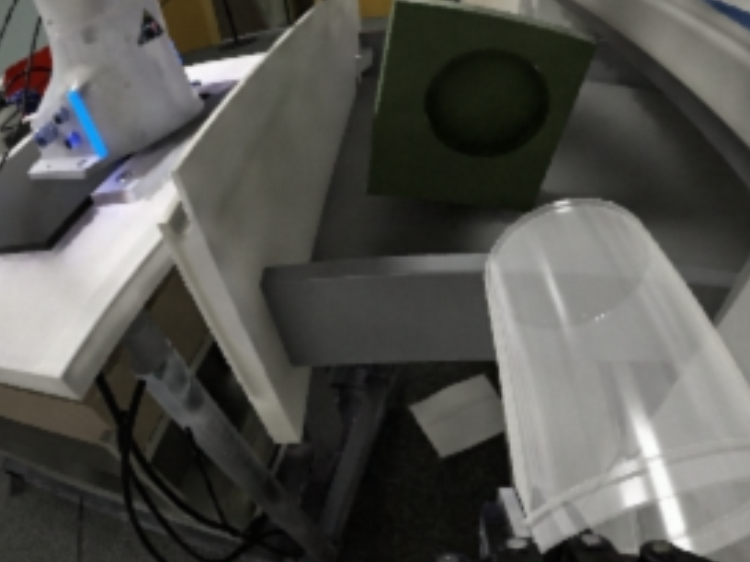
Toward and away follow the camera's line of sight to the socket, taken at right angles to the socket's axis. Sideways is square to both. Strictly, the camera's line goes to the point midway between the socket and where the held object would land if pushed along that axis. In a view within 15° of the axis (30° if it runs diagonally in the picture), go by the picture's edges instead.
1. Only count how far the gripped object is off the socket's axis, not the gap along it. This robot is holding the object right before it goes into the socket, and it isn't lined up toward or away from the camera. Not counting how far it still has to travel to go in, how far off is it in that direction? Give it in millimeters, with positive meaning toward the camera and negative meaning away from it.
-17.4 mm
